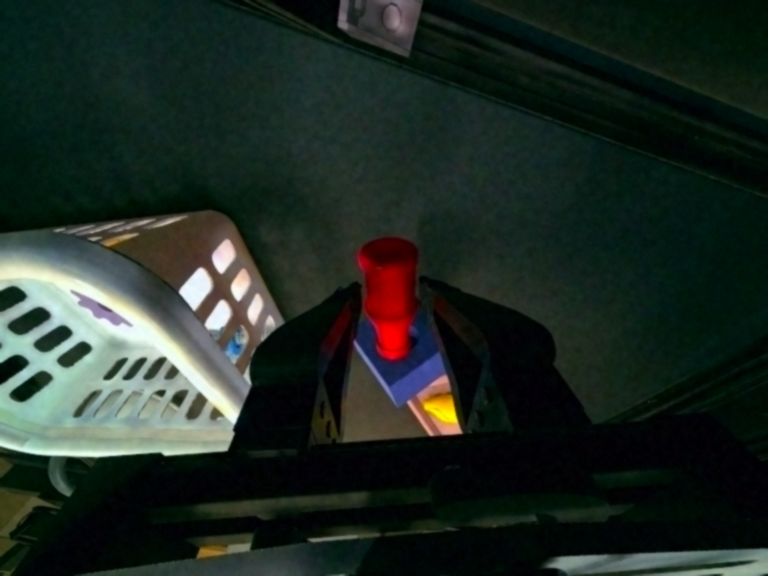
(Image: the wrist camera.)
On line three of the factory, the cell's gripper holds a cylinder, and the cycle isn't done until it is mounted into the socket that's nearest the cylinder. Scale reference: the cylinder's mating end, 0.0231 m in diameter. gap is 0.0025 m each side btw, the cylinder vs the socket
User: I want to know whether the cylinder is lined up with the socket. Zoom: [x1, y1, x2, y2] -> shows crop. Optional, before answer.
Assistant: [280, 210, 510, 440]
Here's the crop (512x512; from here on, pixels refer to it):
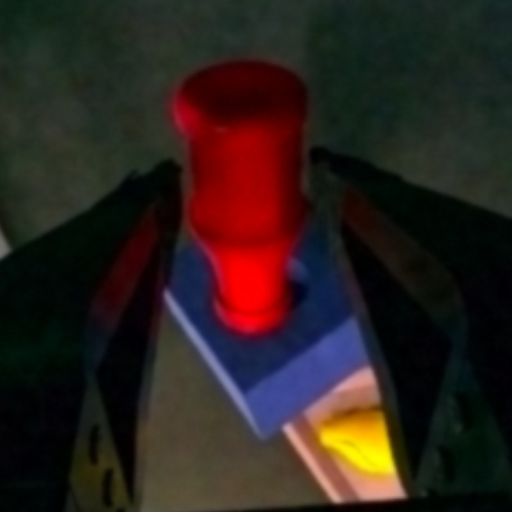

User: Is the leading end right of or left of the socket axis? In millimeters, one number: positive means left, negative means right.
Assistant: +7.3

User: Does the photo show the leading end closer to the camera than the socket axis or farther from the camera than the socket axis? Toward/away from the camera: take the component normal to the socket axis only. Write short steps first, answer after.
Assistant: Leading end at (253, 304), socket at (270, 284)
Gap along the axis ≈ 12.7 mm
Pushed straight in, it lands at (262, 329)
Its miss has a component of 39.4 px closer to the camera
Scale that way ≈ 2.32 px/mm
Offset = 39.4 / 2.32 = 17.0 mm
=> closer

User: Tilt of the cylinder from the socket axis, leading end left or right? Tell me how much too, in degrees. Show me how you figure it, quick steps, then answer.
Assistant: Leading end at (253, 304)
50 mm back along its center line: (245, 174)
If it were straight, that would be at (207, 180)
The difference has a component of 38.1 px right
At about 3.88 px/mm, that's 38.1 / 3.88 = 9.8 mm
Its tail end leans asin(9.8 / 50) = 11° that way, so its leading end points left
=> 11° left

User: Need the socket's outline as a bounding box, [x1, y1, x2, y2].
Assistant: [230, 254, 310, 318]

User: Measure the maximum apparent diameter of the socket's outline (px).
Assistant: 81

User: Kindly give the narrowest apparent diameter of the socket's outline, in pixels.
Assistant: 60

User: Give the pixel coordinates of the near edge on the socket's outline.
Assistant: (281, 315)

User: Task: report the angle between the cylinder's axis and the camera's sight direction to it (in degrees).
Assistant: 41

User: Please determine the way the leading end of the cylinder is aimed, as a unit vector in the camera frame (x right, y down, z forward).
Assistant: [0.06, 0.80, 0.60]

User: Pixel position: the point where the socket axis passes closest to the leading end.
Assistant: (261, 259)
